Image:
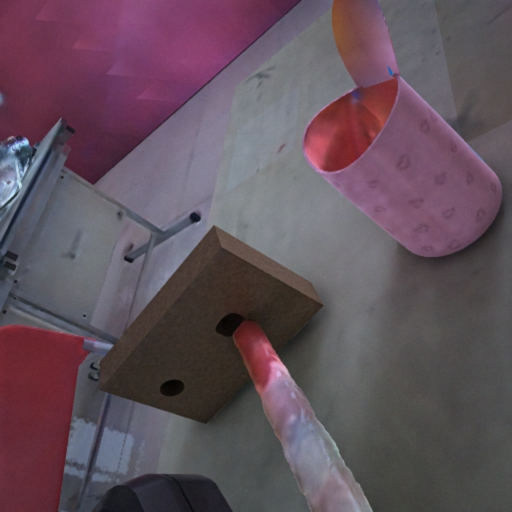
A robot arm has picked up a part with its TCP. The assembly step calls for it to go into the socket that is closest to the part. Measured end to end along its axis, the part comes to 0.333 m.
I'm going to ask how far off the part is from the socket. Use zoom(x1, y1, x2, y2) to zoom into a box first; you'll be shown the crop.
zoom(180, 270, 330, 420)
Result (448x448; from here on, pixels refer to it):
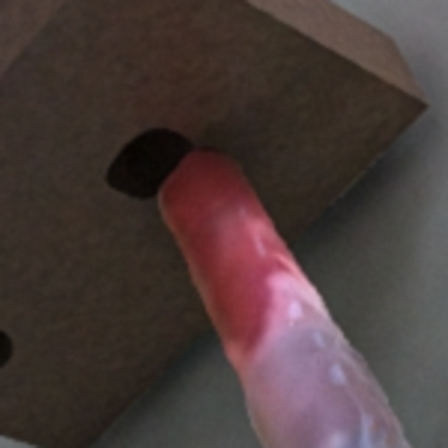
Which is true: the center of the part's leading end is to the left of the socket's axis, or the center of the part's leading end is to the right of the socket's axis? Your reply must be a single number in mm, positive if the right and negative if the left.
9
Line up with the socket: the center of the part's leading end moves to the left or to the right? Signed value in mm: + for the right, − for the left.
-9
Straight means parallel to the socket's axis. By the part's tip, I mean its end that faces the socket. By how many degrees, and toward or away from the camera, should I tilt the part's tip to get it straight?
12 degrees, toward the camera.
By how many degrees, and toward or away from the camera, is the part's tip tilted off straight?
12 degrees, away from the camera.
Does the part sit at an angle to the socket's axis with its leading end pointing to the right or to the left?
left
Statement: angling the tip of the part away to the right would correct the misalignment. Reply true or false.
true
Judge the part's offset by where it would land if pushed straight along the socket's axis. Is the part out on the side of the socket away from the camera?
Yes
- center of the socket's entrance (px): [150, 164]
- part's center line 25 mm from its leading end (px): [231, 245]
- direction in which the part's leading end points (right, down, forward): [-0.27, -0.35, 0.90]
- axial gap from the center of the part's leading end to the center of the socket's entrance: 4 mm
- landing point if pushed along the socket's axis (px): [196, 174]
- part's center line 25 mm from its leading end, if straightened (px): [227, 268]
